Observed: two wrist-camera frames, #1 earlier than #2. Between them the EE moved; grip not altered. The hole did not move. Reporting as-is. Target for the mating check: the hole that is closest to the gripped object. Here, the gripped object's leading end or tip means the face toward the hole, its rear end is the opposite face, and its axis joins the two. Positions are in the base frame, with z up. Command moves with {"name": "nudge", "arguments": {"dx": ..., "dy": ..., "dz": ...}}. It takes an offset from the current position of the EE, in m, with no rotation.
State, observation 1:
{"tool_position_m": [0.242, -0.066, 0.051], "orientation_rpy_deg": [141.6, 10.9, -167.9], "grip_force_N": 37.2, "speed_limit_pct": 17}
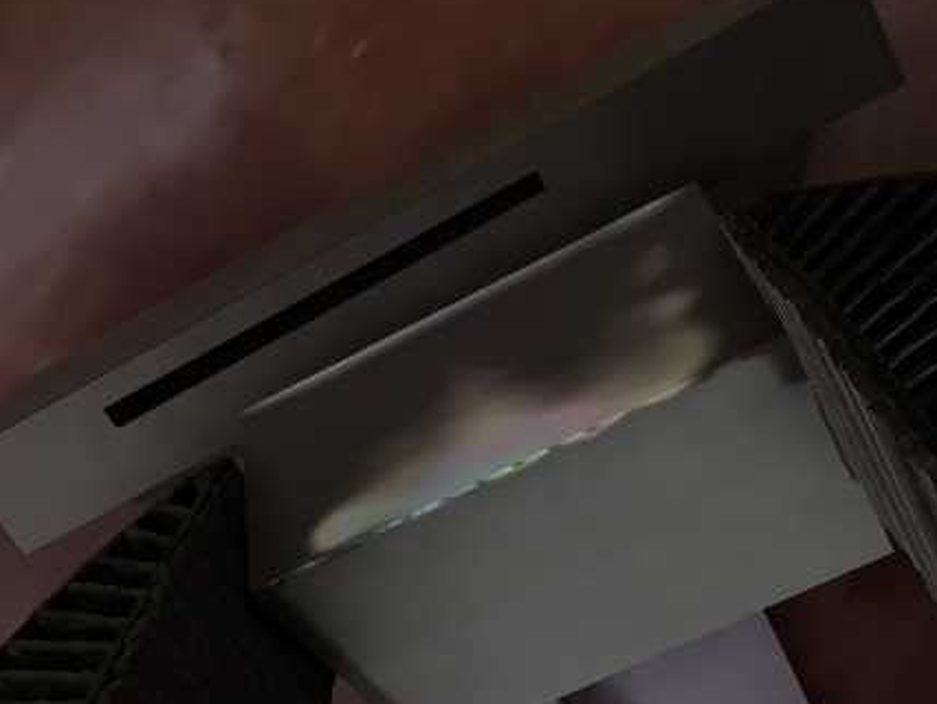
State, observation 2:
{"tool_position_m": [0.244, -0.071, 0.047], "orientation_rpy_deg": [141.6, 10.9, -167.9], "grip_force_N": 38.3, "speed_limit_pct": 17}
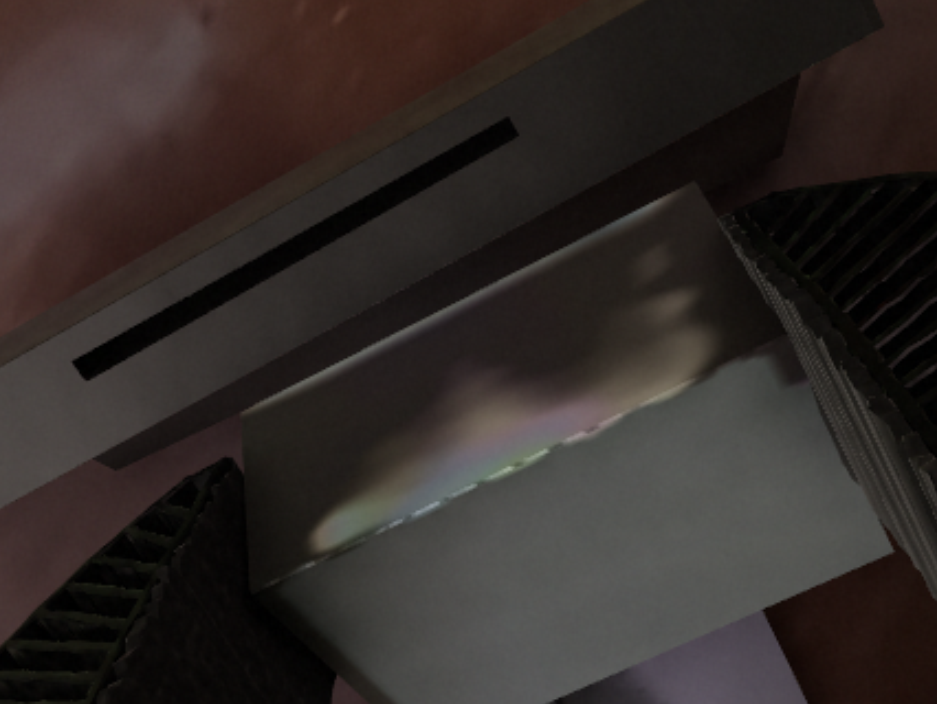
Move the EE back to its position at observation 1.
{"name": "nudge", "arguments": {"dx": -0.002, "dy": 0.005, "dz": 0.004}}
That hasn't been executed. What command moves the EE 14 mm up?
{"name": "nudge", "arguments": {"dx": 0.000, "dy": 0.000, "dz": 0.014}}
